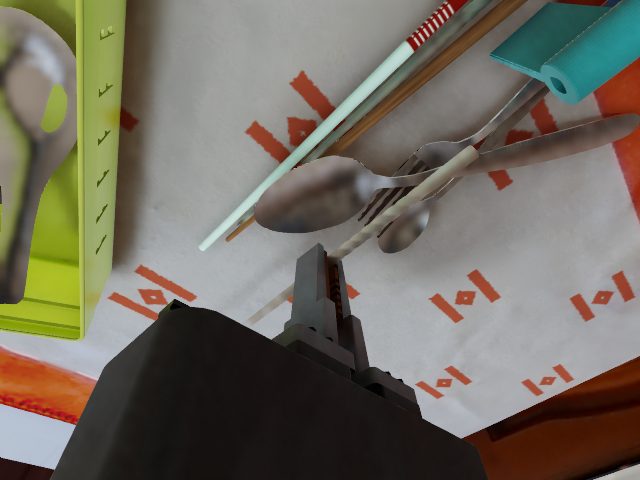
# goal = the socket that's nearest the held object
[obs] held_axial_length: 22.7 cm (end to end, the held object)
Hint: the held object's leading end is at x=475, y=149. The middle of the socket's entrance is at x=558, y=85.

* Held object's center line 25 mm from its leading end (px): x=423, y=189
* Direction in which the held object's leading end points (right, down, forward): [0.72, -0.58, -0.37]
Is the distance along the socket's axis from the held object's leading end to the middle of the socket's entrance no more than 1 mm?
No
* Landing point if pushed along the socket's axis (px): x=554, y=88
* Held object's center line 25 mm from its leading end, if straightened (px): x=424, y=189
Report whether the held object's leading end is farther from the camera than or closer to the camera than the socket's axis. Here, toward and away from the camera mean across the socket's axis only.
Farther
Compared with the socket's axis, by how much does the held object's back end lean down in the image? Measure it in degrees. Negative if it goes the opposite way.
-1
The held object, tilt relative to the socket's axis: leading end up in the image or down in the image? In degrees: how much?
1 deg down
